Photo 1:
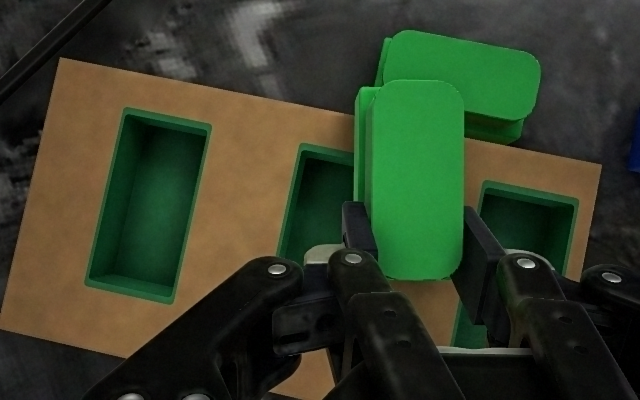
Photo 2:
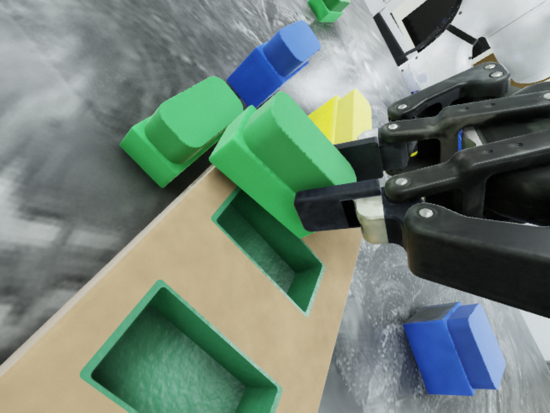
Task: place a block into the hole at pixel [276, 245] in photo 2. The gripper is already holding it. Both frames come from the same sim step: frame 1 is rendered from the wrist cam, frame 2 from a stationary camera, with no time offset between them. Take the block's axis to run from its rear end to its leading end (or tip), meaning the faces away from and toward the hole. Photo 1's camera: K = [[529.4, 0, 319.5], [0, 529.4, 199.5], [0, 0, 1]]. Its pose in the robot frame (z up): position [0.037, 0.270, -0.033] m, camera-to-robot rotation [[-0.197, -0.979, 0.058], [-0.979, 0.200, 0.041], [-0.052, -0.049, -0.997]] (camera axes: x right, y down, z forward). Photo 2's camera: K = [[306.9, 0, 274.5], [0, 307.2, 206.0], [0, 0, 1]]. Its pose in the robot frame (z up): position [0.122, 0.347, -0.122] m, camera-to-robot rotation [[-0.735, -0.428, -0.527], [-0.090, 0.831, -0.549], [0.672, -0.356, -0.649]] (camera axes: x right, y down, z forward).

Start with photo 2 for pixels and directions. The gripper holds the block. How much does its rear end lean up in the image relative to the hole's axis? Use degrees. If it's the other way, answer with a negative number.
+1.4
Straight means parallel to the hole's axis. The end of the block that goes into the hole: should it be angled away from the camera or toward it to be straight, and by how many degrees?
Away from the camera, 4.4°
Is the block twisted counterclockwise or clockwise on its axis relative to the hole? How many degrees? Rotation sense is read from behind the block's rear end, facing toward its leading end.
counterclockwise, 11.1°
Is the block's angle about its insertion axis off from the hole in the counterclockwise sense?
Yes.
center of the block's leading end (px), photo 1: (397, 186)
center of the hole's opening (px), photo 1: (326, 243)
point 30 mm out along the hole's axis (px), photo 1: (322, 246)
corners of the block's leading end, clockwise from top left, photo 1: (354, 98), (441, 100), (439, 274), (352, 273)
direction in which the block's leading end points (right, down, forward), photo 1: [-0.03, 0.03, 1.00]
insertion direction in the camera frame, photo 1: [0.05, 0.05, 1.00]
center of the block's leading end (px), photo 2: (264, 182)
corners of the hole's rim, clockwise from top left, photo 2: (247, 181), (322, 265), (305, 313), (215, 220)
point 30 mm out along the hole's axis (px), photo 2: (322, 227)
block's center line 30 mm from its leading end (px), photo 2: (309, 153)
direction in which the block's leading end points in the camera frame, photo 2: [-0.70, 0.40, 0.59]
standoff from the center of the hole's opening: 4.0 mm
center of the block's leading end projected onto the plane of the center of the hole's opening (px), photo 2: (260, 185)
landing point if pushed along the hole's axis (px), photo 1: (396, 187)
